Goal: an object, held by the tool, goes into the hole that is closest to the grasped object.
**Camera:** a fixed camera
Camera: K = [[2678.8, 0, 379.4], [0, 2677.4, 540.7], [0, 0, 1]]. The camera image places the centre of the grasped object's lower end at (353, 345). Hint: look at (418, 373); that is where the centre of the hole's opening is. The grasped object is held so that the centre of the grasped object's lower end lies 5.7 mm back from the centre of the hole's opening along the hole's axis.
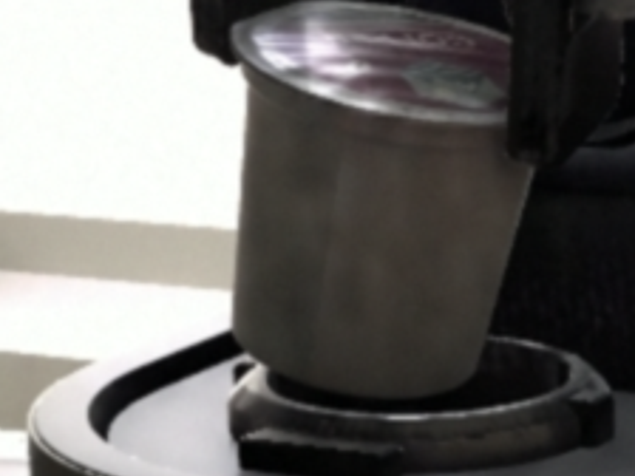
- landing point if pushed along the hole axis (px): (355, 382)
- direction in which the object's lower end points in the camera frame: [-0.16, 0.87, 0.46]

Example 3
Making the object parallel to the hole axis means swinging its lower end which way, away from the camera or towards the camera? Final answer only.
towards
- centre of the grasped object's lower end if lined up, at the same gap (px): (417, 336)

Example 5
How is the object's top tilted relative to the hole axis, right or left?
right
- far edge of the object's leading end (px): (357, 296)
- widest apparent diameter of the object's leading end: 250 px
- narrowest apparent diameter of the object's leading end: 100 px
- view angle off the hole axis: 76°
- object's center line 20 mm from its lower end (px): (375, 220)

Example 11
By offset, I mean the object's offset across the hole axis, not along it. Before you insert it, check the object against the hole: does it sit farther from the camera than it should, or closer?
Closer

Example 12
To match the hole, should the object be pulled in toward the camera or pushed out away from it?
Pushed out
